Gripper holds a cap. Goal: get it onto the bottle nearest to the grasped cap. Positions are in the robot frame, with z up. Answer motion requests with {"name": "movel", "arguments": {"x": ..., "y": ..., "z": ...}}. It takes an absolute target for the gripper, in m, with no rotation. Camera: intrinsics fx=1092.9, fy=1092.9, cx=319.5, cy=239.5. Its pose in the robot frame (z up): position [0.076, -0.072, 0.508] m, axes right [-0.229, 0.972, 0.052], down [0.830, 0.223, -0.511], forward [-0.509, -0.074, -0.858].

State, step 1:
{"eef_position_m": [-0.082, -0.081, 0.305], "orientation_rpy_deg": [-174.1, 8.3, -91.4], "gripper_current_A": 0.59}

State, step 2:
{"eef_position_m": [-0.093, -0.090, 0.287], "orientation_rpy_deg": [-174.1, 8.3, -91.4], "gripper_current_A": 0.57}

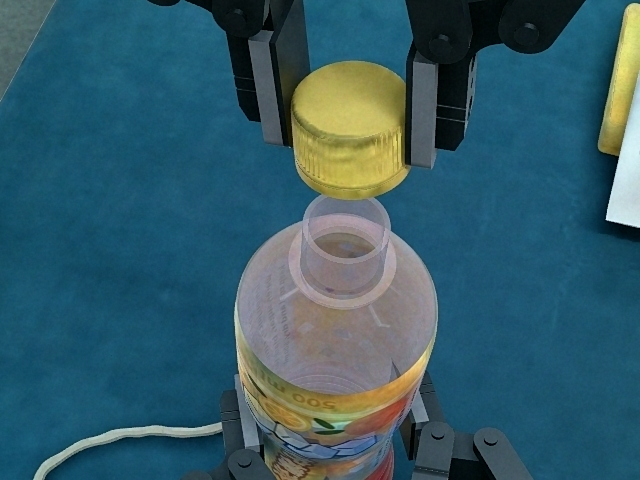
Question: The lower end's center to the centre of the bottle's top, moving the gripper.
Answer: {"name": "movel", "arguments": {"x": -0.093, "y": -0.089, "z": 0.253}}
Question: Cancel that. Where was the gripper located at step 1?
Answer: [-0.082, -0.081, 0.305]
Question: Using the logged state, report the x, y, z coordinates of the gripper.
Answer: [-0.093, -0.090, 0.287]
